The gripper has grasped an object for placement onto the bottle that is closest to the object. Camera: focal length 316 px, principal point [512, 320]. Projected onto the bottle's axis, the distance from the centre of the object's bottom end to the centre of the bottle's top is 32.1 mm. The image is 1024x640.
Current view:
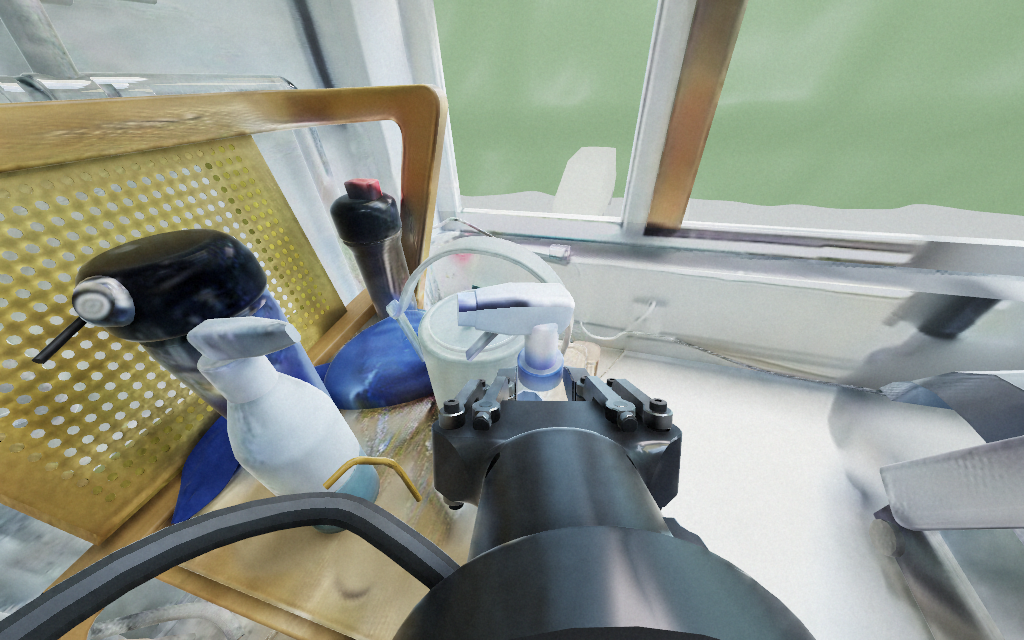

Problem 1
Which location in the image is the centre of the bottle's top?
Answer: [527, 402]

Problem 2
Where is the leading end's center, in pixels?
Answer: [539, 373]

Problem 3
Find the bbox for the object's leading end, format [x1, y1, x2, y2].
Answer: [517, 357, 562, 391]

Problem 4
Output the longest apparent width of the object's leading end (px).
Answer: 45

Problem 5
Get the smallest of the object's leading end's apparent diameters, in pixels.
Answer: 34

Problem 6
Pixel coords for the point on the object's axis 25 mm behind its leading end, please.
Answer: [540, 348]

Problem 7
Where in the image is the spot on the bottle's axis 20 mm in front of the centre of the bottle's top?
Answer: [527, 386]

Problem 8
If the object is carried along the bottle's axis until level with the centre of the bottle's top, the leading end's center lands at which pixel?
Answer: [539, 401]

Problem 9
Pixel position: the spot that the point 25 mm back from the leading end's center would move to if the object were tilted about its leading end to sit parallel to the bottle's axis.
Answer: [540, 348]

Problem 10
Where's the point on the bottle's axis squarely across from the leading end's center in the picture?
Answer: [526, 375]

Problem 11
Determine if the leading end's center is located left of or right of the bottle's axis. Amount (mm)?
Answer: 9 mm right

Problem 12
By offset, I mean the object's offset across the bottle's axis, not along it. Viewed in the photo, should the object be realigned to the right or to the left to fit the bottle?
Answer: Left
